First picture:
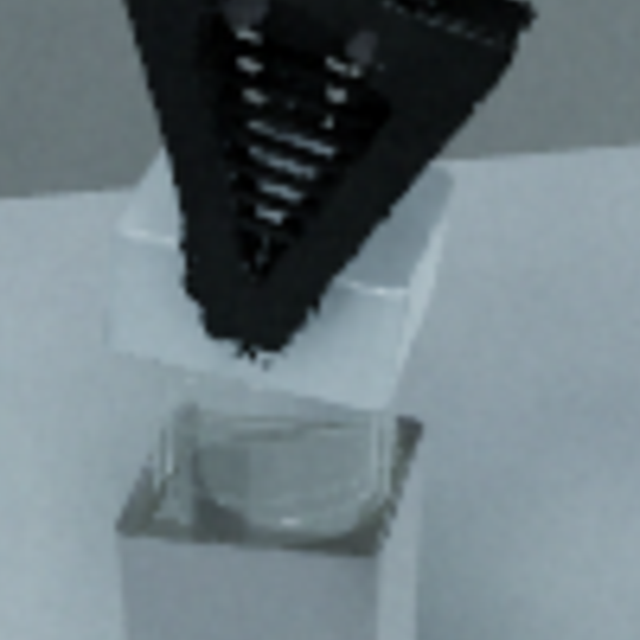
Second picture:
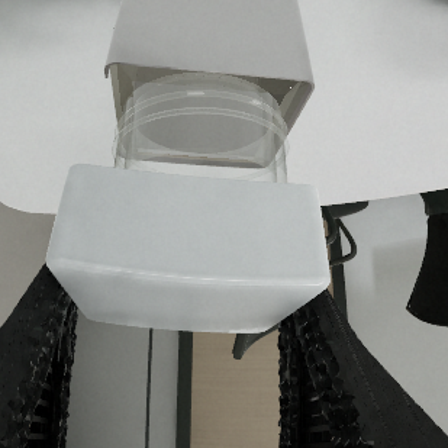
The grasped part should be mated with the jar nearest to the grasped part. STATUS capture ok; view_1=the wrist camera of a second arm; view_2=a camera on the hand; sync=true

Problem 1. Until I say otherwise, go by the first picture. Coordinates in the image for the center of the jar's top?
(271, 385)
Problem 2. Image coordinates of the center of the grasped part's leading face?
(273, 315)
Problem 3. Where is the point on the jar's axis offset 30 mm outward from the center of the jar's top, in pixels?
(269, 242)
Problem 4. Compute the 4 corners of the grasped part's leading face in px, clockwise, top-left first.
(173, 225), (434, 284), (384, 415), (97, 348)
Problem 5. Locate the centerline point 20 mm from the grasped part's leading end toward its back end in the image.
(287, 218)
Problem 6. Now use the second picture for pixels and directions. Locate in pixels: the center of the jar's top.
(199, 187)
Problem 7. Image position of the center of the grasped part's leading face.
(186, 230)
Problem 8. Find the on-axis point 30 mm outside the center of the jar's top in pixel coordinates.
(197, 287)
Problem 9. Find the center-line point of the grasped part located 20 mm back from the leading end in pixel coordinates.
(182, 297)
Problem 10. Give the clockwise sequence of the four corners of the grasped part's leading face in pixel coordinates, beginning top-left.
(65, 160), (323, 184), (262, 268), (95, 254)
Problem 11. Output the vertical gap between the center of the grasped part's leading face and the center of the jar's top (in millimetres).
13.5 mm
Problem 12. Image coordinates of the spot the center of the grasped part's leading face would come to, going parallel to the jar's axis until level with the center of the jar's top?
(188, 186)
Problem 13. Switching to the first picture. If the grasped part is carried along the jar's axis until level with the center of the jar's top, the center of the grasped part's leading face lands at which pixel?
(274, 377)
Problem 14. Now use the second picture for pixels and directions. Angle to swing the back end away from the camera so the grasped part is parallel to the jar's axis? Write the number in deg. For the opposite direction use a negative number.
9
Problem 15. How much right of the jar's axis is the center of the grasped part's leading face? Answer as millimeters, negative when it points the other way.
-3.5
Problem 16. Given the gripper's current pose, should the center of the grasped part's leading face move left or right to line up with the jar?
Right
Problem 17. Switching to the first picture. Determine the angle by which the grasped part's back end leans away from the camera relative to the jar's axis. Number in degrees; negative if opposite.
-1
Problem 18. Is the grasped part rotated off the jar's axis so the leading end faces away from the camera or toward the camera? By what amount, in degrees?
Away, 1°
